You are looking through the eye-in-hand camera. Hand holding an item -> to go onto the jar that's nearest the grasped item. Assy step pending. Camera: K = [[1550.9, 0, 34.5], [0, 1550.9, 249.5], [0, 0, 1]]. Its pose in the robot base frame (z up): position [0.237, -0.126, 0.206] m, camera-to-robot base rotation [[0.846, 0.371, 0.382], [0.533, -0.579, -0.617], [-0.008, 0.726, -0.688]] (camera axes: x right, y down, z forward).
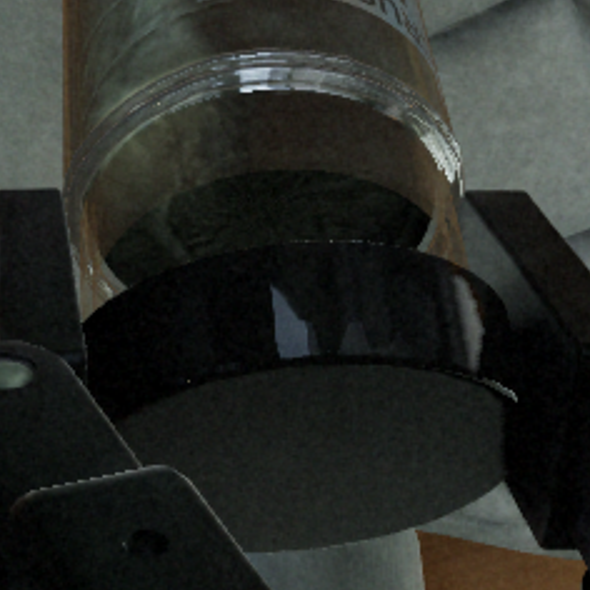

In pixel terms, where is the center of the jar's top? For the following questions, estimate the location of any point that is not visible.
[272, 301]
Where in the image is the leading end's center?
[281, 358]
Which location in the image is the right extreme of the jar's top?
[471, 276]
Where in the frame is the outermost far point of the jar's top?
[288, 417]
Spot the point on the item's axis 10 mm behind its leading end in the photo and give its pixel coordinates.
[294, 448]
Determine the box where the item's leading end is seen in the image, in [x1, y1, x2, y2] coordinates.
[60, 238, 509, 453]
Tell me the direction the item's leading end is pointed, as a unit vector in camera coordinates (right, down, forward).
[-0.04, -0.84, 0.54]
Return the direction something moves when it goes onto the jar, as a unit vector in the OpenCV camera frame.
[0.01, -0.73, 0.69]
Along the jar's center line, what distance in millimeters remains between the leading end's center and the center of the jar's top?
7.2 mm
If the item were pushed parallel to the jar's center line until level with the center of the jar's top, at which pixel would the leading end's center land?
[275, 305]
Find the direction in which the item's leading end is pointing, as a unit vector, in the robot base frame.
[-0.14, 0.14, -0.98]
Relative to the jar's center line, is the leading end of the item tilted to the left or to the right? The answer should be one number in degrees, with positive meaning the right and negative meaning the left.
-0.4
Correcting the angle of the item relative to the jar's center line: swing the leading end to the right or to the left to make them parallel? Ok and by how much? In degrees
Right, 0.4°
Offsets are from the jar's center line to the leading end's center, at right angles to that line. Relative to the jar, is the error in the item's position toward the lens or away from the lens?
Away from the lens
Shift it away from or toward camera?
Toward
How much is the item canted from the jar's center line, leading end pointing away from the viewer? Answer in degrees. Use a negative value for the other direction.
-11.2
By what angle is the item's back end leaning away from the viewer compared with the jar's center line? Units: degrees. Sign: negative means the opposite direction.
+11.2
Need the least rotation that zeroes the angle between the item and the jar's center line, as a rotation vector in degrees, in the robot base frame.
[-8, -8, 0]
